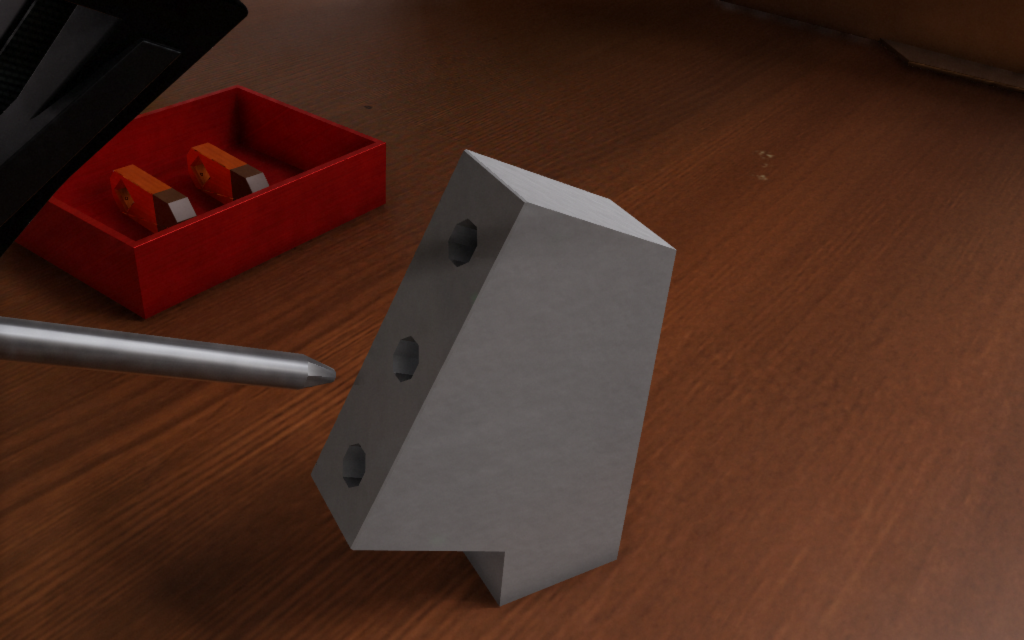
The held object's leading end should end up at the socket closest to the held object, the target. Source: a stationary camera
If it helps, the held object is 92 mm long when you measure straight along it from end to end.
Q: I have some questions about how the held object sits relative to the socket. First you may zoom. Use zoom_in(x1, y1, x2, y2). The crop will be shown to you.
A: zoom_in(160, 220, 490, 550)
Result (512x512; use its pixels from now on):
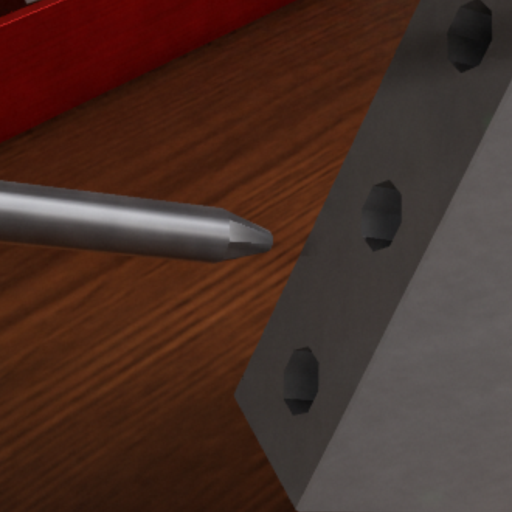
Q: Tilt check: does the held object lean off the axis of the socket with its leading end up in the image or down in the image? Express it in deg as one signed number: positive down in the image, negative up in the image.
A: -1
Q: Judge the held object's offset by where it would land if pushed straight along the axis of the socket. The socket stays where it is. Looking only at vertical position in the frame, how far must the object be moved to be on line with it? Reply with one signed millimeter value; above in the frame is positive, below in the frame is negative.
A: +6 mm
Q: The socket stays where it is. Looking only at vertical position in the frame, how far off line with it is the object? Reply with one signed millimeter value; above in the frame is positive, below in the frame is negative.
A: -6 mm
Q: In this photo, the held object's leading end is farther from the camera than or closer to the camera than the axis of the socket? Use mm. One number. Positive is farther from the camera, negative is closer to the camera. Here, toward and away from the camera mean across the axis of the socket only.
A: 5
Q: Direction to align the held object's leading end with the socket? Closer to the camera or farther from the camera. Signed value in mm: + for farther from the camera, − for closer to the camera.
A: -5
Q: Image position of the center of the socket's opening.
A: (381,215)
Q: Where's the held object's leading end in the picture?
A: (269,241)
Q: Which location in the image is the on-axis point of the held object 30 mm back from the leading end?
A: (40,216)
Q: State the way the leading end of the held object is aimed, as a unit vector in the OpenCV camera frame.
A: [0.76, 0.13, 0.64]
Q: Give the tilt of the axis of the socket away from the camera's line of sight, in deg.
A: 56°
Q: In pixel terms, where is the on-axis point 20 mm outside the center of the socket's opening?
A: (246,193)
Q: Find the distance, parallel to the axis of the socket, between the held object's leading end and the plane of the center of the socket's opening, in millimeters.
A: 13 mm
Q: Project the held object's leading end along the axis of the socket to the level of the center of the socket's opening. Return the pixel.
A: (352,253)
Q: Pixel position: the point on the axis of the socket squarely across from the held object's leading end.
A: (297,201)
